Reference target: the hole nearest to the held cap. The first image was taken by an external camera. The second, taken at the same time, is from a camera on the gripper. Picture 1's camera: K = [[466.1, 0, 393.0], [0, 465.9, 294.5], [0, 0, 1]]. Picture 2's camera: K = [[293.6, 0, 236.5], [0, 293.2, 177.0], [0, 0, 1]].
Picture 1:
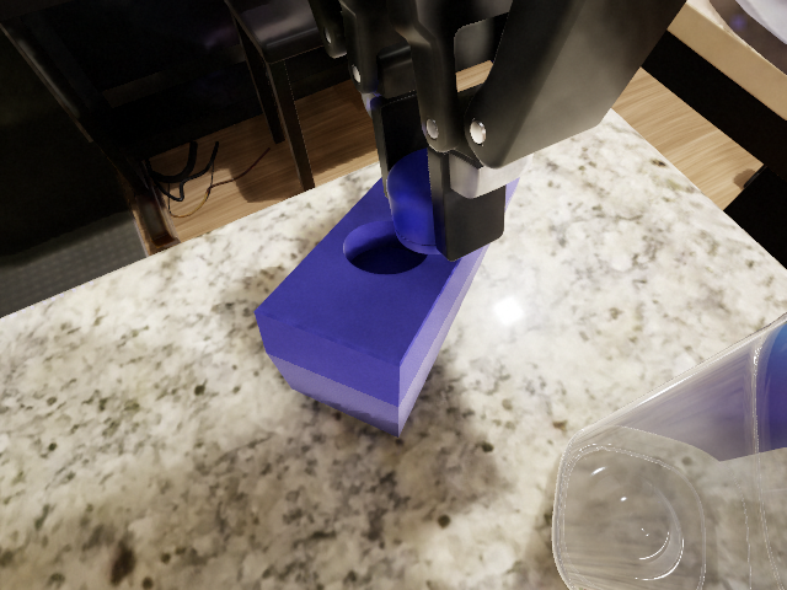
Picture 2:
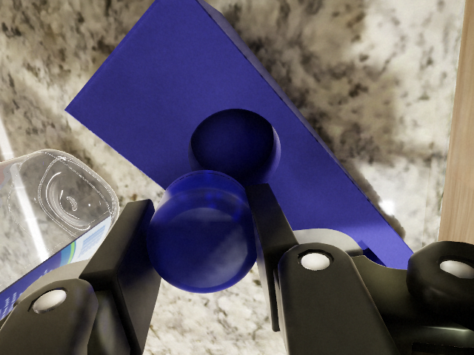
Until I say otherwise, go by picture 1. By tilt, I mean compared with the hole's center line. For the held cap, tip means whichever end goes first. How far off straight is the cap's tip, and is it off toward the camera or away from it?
4.6°, away from the camera
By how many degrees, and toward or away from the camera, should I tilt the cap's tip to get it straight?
4.6 degrees, toward the camera.
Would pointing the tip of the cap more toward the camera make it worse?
No
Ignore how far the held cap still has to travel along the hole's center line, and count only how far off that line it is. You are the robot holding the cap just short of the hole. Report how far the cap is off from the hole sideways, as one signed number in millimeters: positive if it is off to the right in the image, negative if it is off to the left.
+18.5 mm
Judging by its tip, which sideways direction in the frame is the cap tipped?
Right
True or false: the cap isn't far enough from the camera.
True
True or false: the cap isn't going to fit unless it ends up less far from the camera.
False
